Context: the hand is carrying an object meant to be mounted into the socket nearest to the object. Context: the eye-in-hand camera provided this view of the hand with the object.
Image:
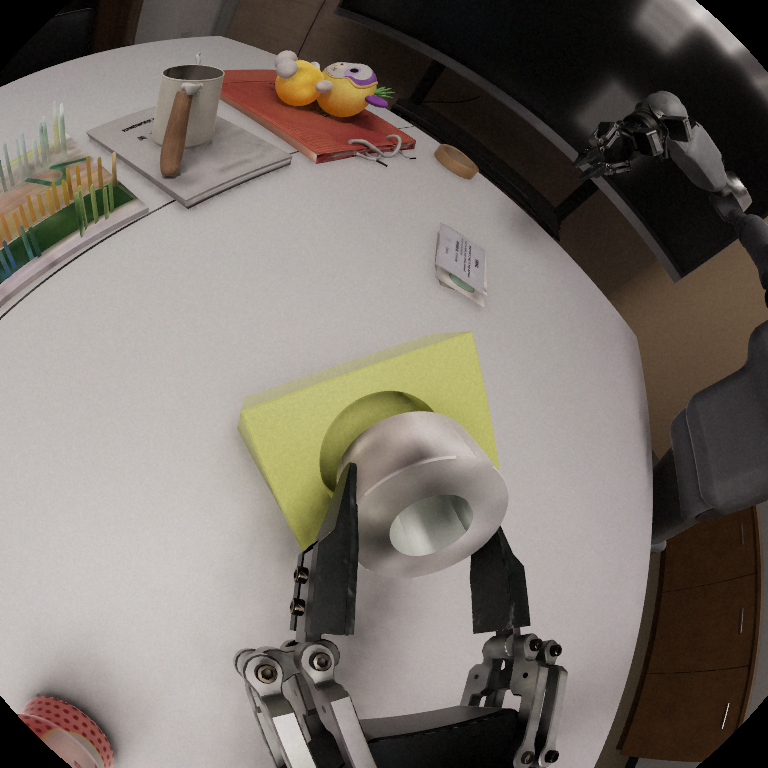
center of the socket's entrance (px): (386, 458)
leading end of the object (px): (408, 474)
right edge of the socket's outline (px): (445, 450)
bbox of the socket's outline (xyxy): [319, 391, 445, 519]
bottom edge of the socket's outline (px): (386, 518)
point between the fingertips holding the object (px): (421, 481)
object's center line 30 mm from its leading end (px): (430, 522)
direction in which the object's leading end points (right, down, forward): [-0.21, -0.38, 0.90]
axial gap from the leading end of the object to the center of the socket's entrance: 15 mm
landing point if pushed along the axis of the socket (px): (395, 463)
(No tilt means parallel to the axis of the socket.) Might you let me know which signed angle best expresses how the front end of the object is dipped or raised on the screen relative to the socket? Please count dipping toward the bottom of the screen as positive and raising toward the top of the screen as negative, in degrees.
-16°
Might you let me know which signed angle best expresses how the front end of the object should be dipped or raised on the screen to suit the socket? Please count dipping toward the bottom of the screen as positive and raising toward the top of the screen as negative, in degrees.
+16°
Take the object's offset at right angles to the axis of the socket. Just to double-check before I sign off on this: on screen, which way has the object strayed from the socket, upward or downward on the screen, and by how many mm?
Downward, 3 mm
